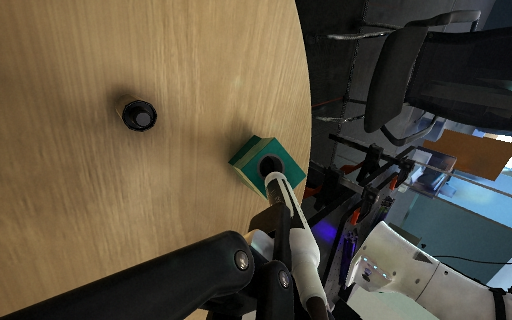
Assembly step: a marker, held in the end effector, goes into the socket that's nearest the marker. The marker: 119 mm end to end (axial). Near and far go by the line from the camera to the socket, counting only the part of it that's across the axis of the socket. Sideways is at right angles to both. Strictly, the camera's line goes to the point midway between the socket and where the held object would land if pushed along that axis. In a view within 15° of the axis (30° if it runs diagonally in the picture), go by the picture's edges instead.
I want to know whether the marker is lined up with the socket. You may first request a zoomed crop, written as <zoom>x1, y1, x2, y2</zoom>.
<zoom>220, 140, 320, 240</zoom>
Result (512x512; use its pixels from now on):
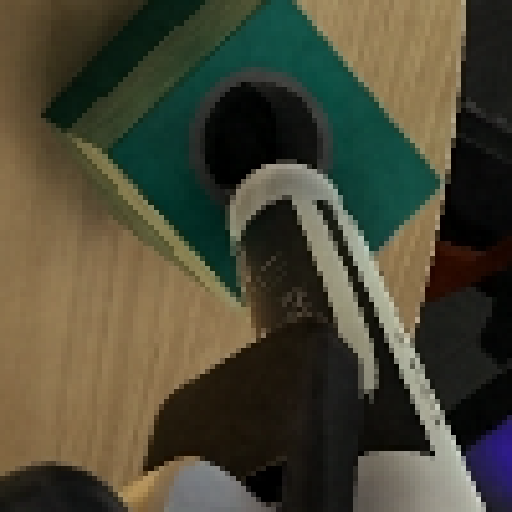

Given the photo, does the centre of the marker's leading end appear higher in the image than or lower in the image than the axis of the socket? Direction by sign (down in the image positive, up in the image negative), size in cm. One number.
0.96

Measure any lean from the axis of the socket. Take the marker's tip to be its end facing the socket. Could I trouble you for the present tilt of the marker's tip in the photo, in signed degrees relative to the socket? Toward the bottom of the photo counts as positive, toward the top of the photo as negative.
-15°

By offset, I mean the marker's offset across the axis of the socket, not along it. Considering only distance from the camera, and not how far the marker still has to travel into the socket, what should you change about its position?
Move it closer to the camera

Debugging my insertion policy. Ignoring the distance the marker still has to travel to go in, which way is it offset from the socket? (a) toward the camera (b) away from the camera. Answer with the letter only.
b

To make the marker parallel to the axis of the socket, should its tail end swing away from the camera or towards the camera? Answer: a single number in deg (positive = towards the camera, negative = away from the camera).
-9

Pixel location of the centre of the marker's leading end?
(287, 215)

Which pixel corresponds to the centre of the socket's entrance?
(263, 142)

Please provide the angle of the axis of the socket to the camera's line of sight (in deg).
20°

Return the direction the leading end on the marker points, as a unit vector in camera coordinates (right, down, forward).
[-0.03, -0.25, 0.97]

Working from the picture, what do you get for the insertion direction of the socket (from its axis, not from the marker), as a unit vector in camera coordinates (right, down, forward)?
[-0.27, -0.06, 0.96]

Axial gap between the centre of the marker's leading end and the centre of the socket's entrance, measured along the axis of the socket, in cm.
0.48 cm

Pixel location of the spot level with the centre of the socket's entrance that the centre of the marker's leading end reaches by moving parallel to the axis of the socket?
(276, 210)

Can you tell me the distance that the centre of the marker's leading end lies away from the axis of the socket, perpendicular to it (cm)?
1.14 cm
